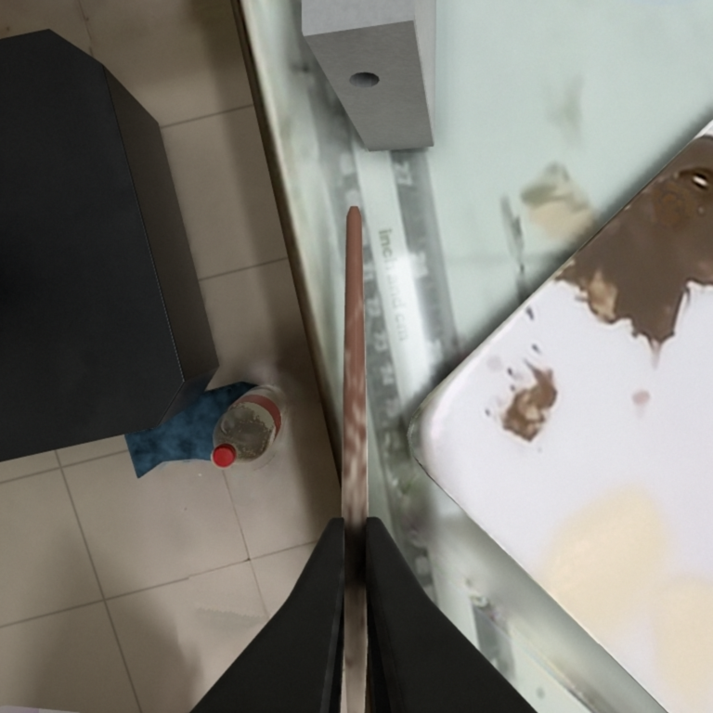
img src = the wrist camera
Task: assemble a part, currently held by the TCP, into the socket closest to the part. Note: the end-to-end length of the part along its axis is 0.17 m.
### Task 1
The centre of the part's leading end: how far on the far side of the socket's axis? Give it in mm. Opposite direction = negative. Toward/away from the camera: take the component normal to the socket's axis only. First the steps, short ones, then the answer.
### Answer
Leading end at (354, 206), socket at (364, 80)
Gap along the axis ≈ 23.4 mm
Pushed straight in, it lands at (353, 84)
Its miss has a component of 4.4 px away from the camera
Scale that way ≈ 2.59 px/mm
Offset = 4.4 / 2.59 = 1.7 mm
Answer: 1.7
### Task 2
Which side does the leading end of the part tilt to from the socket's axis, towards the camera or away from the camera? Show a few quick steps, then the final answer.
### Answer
If it were straight, the part would be seen about 77° from end-on
It's seen about 82° from end-on
Its tail end leans 82 - 77 = 5° away from the camera, so its leading end points towards the camera
Answer: towards
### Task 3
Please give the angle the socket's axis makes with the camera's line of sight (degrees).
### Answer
64°
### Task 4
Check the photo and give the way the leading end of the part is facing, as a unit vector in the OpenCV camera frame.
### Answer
[0.00, -0.98, -0.18]
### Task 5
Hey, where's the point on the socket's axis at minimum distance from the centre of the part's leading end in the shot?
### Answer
(364, 204)
